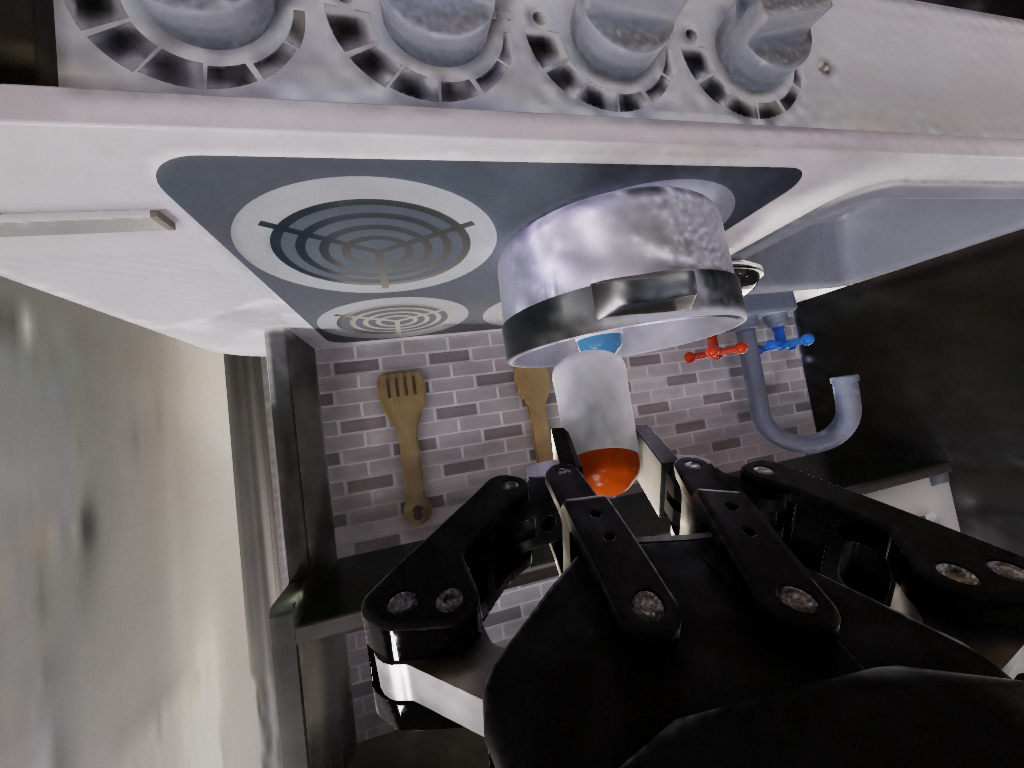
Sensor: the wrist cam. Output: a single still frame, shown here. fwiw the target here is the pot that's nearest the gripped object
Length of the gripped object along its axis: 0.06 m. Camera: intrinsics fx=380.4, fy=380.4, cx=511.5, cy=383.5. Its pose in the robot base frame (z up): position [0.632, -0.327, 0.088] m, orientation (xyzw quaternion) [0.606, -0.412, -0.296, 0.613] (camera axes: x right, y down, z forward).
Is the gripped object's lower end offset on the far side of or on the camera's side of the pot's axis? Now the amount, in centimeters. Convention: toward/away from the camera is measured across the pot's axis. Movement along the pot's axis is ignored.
Can't tell exactly from this view: somewhere between 4.80 cm to the camera's side and 3.00 cm to the camera's side. A closer look or another angle would help.
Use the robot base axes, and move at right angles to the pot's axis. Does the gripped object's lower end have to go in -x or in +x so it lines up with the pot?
-x
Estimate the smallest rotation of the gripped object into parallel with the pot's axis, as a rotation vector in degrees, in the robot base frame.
[18, -21, 0]
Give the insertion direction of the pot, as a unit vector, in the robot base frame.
[0.00, 0.00, -1.00]
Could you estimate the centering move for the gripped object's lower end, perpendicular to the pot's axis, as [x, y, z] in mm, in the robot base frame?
[-12.3, -34.6, 0.0]
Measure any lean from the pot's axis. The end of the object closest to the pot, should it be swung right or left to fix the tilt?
It should be swung right.
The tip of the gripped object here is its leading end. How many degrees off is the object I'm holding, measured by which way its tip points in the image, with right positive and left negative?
-2°
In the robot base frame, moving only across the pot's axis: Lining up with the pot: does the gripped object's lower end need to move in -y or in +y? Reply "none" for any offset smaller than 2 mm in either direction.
-y
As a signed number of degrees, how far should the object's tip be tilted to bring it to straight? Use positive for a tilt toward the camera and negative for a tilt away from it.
+27°
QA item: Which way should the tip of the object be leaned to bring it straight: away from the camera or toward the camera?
The tip should be leaned 27° toward the camera.
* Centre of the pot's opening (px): (617, 347)
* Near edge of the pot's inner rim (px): (620, 329)
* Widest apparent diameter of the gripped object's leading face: 70 px
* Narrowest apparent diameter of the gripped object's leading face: 36 px
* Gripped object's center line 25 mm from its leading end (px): (595, 415)
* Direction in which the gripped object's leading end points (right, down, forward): [-0.04, -0.86, 0.51]
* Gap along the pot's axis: 1.11 cm
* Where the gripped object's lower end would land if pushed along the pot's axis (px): (583, 345)
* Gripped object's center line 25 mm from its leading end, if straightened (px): (596, 420)
